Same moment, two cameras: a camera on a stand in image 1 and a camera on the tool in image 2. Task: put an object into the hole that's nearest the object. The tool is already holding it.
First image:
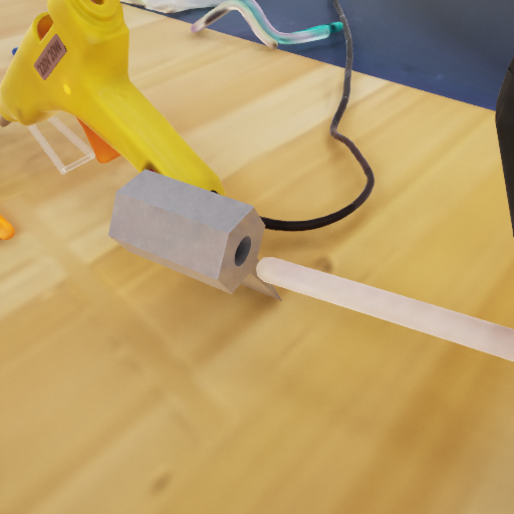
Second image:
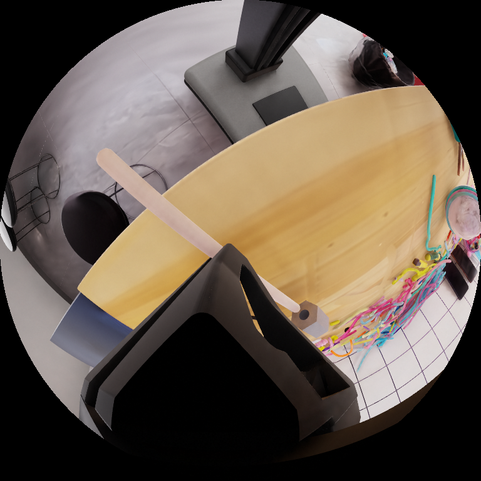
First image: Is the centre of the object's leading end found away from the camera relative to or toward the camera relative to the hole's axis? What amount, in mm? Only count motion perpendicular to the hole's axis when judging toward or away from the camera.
6.2 mm away
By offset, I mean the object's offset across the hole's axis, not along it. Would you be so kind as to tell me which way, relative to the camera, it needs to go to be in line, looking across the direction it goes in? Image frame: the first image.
Toward the camera
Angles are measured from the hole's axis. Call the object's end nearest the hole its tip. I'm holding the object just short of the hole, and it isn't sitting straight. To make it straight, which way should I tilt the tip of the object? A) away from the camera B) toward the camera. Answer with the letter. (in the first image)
B
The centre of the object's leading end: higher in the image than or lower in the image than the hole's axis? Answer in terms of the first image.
Lower
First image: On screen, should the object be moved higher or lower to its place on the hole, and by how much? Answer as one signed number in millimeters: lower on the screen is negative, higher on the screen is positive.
+2.5 mm
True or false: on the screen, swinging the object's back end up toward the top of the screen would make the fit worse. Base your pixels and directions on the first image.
True
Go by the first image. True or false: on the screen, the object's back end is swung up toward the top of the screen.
True
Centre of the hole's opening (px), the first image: [242, 251]
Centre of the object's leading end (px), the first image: [258, 266]
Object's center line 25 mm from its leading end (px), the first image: [334, 290]
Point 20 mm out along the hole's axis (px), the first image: [303, 274]
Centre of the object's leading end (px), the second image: [297, 309]
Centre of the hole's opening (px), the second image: [304, 314]
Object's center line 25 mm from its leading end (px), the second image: [284, 300]
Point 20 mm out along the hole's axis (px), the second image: [294, 307]
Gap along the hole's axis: 3.9 mm
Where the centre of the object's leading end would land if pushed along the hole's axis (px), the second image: [299, 310]
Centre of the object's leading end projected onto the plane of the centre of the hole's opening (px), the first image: [247, 262]
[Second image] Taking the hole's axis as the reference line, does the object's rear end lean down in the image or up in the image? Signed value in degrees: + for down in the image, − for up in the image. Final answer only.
4
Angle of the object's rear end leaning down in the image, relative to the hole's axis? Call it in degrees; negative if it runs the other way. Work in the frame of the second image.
4
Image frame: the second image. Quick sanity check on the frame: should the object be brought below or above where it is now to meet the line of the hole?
Below
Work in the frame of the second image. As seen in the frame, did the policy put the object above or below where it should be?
Above
